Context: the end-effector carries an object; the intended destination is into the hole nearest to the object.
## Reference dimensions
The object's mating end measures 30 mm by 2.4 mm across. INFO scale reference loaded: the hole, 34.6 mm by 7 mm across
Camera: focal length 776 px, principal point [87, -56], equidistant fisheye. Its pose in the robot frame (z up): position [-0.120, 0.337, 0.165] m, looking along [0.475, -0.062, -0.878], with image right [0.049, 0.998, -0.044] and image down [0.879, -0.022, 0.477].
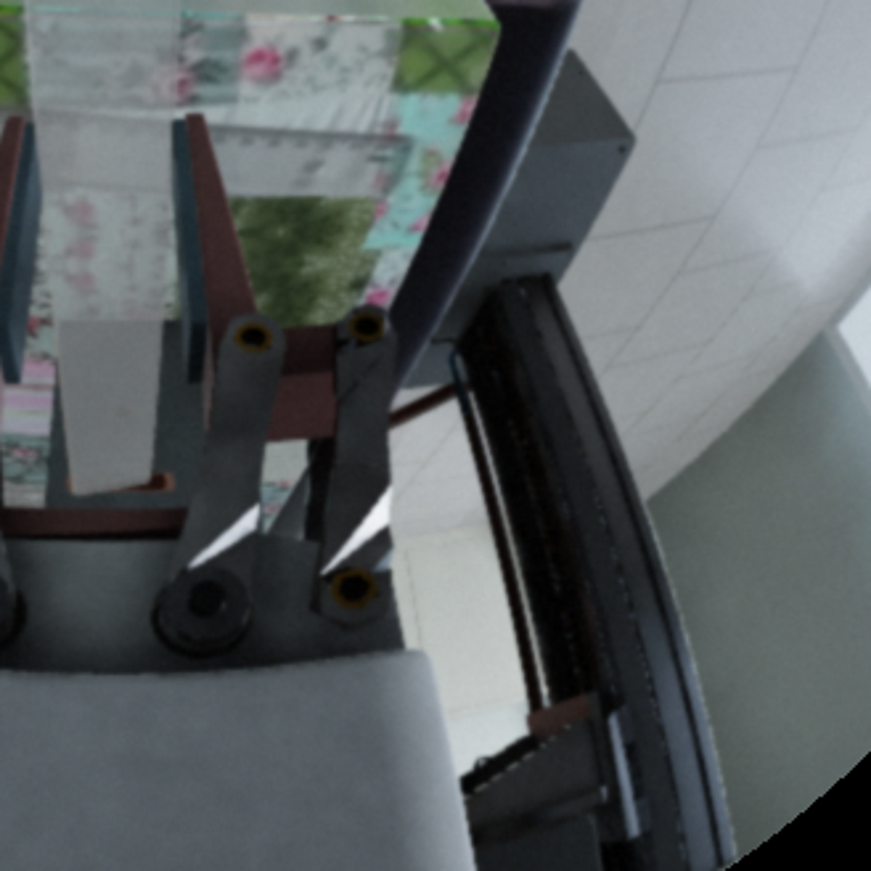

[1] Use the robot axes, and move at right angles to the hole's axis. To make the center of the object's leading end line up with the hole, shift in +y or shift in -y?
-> +y
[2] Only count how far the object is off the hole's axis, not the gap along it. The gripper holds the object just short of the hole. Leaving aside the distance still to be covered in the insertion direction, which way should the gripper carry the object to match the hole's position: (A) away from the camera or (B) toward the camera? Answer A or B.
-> A
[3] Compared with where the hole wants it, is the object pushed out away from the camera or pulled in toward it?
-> Pulled in
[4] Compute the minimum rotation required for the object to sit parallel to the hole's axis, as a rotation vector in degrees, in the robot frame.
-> [0, 5, 1]
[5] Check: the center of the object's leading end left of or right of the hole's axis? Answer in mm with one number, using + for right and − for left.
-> -3.6
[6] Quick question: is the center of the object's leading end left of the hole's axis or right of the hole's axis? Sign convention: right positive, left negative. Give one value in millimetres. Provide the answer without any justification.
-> -3.6
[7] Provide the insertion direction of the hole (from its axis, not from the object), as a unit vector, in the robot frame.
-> [1.00, 0.00, 0.00]
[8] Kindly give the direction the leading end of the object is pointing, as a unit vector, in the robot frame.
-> [1.00, -0.02, 0.08]
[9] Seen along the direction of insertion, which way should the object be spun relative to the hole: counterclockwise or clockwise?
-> It should be spun clockwise.
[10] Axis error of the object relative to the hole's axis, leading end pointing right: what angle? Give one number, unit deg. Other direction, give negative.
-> -1.3
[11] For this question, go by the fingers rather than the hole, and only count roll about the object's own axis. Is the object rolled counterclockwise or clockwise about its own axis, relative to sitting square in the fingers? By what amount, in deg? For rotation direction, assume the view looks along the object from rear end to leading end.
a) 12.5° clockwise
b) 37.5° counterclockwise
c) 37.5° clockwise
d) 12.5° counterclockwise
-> d
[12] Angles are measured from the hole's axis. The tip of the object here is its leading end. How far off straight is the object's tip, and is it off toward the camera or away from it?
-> 4.7°, toward the camera
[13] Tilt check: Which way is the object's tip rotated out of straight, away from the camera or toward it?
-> The tip is rotated 4.7° toward the camera.
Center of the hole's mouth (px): [120, 482]
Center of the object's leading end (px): [111, 488]
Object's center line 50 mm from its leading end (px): [110, 425]
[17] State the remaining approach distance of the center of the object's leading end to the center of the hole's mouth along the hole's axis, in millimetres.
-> Unclear at this size: roughly 0 to 27 mm. A closer look would help.
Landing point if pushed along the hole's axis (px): [111, 489]
